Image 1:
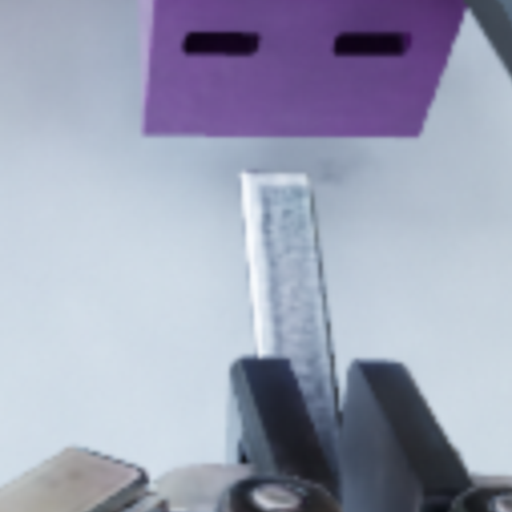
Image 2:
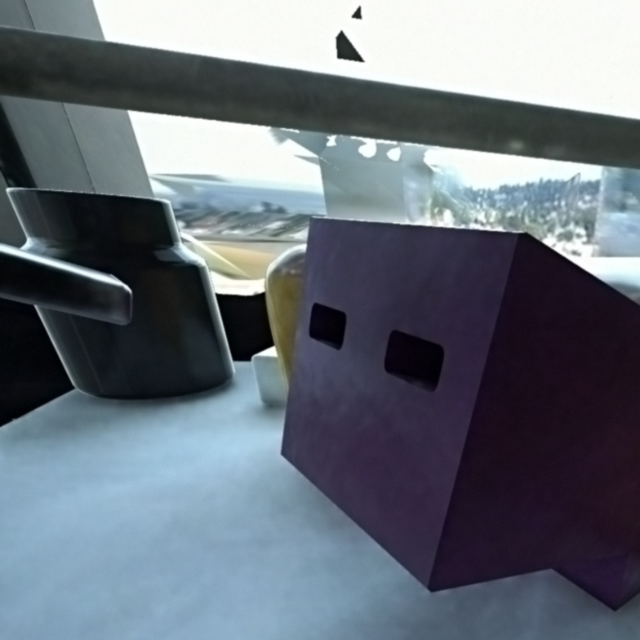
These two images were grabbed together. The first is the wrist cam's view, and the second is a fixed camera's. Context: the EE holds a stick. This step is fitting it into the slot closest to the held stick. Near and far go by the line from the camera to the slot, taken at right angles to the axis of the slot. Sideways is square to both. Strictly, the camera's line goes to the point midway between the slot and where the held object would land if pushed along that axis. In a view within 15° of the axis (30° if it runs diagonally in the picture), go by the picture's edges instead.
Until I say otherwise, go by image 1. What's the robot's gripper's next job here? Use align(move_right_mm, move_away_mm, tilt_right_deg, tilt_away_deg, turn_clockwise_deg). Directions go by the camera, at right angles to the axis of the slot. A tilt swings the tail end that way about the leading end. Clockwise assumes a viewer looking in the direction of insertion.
align(-6.4, -3.8, 0, 1, 0)
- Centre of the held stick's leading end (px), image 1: (274, 176)
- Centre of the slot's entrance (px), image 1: (221, 43)
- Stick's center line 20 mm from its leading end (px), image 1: (286, 289)
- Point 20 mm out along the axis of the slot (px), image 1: (228, 144)
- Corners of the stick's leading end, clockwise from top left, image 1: (240, 168), (311, 168), (307, 184), (237, 184)
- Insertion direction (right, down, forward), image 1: [0.01, -0.84, 0.55]
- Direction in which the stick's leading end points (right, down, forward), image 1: [0.01, -0.82, 0.57]
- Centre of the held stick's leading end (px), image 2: (126, 301)
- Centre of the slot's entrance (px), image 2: (326, 325)
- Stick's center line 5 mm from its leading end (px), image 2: (58, 283)
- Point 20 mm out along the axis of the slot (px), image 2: (160, 279)
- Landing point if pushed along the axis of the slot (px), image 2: (344, 353)
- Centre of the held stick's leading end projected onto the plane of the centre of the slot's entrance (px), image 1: (262, 55)
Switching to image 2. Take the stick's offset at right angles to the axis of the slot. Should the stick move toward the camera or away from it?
away
